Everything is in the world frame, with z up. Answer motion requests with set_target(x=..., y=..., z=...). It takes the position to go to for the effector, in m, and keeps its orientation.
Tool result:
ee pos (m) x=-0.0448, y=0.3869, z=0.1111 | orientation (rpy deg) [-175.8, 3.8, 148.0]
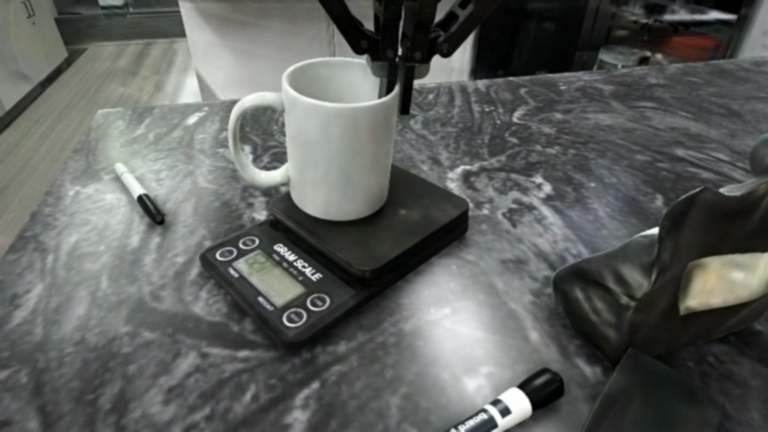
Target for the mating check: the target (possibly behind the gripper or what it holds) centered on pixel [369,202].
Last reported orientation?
[-175.8, 3.8, 148.0]

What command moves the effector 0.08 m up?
set_target(x=-0.0448, y=0.3869, z=0.1911)
